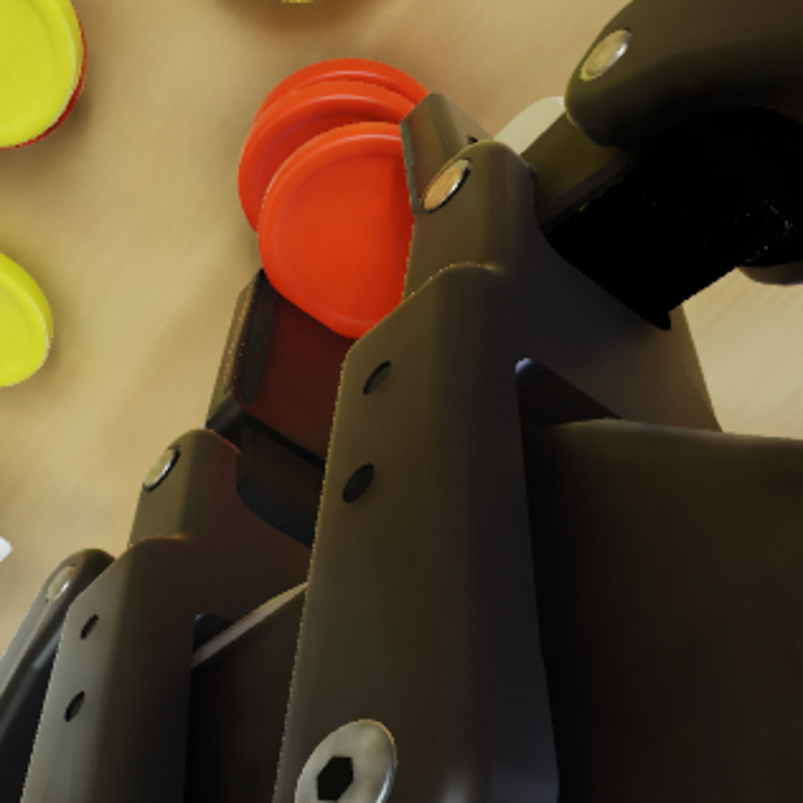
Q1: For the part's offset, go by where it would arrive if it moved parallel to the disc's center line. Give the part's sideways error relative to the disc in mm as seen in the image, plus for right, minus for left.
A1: +3.9 mm
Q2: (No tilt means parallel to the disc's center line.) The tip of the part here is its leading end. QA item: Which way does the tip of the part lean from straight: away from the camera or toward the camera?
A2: The tip leans 11.2° away from the camera.
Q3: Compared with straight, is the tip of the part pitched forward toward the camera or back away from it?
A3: The tip is pitched back away from the camera.
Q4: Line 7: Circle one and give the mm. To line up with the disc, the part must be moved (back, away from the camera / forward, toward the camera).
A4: Forward, toward the camera, 1.1 mm
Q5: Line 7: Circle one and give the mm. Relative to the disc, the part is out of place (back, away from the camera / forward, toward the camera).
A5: Back, away from the camera, 1.1 mm
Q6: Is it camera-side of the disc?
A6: No.
